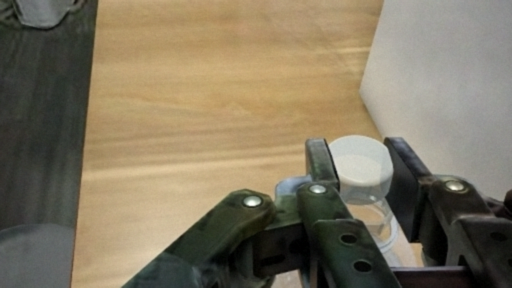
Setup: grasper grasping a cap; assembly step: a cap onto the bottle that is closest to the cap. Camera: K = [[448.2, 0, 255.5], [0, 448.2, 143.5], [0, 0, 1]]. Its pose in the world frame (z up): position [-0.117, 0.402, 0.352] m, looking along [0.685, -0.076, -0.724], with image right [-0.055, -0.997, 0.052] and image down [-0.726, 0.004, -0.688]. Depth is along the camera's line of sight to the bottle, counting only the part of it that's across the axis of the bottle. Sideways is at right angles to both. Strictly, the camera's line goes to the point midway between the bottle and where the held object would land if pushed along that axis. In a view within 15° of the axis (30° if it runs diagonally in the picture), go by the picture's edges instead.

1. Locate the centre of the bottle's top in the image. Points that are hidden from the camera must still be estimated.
(368, 203)

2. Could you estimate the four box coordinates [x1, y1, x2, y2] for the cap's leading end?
[321, 154, 390, 205]

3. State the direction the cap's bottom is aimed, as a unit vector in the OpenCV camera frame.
[0.04, 0.73, 0.68]

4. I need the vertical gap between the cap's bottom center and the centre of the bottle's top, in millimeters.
6.8 mm

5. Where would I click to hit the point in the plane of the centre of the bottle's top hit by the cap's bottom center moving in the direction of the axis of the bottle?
(351, 189)

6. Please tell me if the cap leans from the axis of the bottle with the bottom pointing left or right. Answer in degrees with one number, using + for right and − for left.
+6

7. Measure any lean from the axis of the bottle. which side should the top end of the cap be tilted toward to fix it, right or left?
right

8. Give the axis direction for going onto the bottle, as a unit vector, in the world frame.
[0.00, 0.00, -1.00]

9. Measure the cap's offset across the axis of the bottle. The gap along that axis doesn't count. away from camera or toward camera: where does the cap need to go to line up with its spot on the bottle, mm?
toward camera, 3.3 mm

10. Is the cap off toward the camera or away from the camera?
away from the camera

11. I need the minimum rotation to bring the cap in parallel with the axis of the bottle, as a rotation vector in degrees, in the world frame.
[5, -4, 0]

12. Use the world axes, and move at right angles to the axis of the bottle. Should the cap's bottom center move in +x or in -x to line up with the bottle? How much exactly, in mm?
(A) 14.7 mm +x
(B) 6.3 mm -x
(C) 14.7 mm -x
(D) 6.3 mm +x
B
